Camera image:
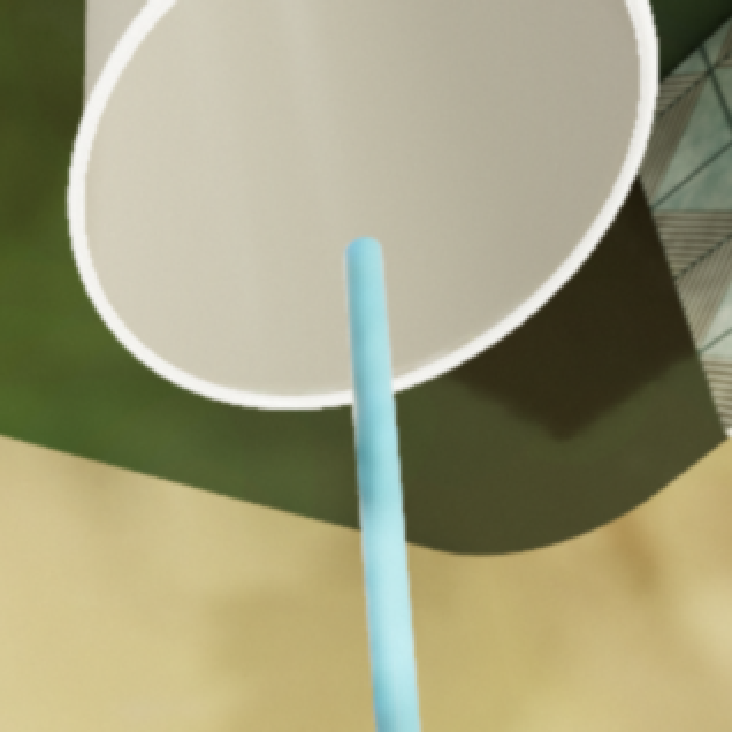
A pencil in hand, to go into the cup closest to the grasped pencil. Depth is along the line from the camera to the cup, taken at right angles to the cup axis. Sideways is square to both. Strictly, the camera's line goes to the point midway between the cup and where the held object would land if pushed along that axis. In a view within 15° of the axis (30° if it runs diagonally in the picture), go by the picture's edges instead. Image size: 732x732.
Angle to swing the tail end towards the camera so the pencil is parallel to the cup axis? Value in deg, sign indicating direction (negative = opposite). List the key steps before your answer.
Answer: Leading end at [362, 249]
50 mm back along its center line: [380, 497]
If it were straight, that would be at [414, 481]
The difference has a component of 6.9 px further from the camera
At about 3.82 px/mm, that's 6.9 / 3.82 = 1.8 mm
Its tail end leans asin(1.8 / 50) = 2° that way, so its leading end points nearer to the camera
Final answer: 2
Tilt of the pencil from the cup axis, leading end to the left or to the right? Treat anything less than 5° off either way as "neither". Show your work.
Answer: Leading end at [362, 249]
50 mm back along its center line: [380, 497]
If it were straight, that would be at [414, 481]
The difference has a component of 37.3 px to the left
At about 6.47 px/mm, that's 37.3 / 6.47 = 5.8 mm
Its tail end leans asin(5.8 / 50) = 7° that way, so its leading end points to the right
Final answer: Right
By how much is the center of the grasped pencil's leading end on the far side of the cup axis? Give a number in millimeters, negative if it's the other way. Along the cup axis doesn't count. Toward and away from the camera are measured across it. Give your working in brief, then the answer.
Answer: Leading end at [362, 249], cup at [355, 201]
Gap along the axis ≈ 4.9 mm
Pushed straight in, it lands at [357, 228]
Its miss has a component of 26.1 px further from the camera
Scale that way ≈ 4.77 px/mm
Offset = 26.1 / 4.77 = 5.5 mm
Final answer: 5.5
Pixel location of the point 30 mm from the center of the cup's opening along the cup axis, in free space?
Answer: [385, 335]
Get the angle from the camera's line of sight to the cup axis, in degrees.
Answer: 42
